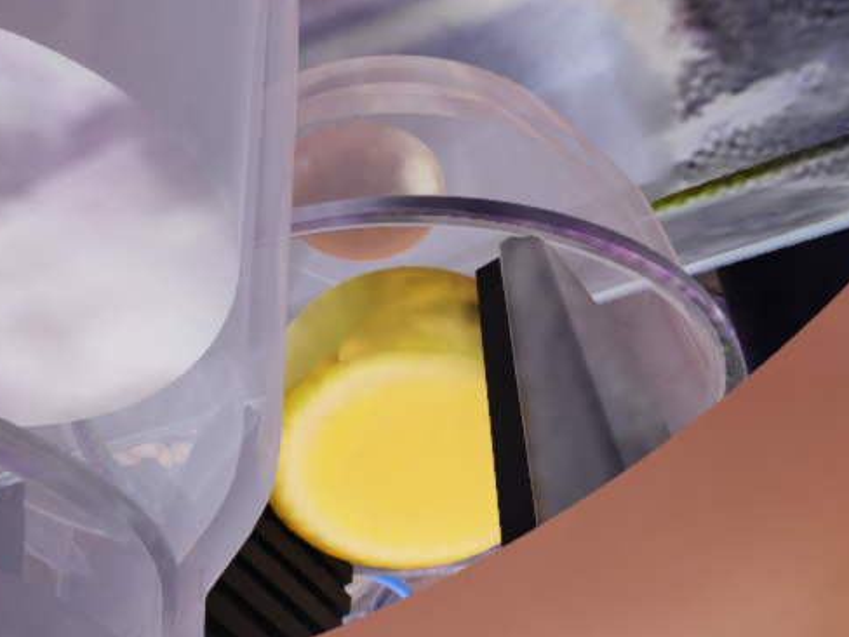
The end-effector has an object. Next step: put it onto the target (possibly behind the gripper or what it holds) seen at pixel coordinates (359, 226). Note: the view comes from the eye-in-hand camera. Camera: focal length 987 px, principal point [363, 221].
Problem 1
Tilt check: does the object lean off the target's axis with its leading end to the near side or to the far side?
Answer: Far side
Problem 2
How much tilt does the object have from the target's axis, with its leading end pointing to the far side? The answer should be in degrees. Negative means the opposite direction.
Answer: +15
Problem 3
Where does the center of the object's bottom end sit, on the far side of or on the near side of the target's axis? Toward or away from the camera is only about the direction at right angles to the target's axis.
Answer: Near side
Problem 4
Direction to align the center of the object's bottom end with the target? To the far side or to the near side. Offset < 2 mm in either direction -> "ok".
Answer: Far side
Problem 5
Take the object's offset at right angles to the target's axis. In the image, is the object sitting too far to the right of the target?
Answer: Yes
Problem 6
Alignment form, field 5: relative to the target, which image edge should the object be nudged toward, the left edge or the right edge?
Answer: Left edge
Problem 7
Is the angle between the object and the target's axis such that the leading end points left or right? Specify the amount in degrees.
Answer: Left, 1°
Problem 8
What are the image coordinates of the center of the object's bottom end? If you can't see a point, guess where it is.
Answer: [405, 378]
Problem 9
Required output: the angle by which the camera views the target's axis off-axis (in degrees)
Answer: 47°
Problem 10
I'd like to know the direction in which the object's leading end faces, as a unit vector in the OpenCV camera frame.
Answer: [-0.01, -0.53, 0.85]
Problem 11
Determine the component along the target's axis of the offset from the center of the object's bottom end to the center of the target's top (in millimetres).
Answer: 32.1 mm
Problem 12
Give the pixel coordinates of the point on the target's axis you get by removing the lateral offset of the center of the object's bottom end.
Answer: [359, 421]
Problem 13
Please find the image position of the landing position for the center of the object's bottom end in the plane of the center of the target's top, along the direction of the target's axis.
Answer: [398, 181]
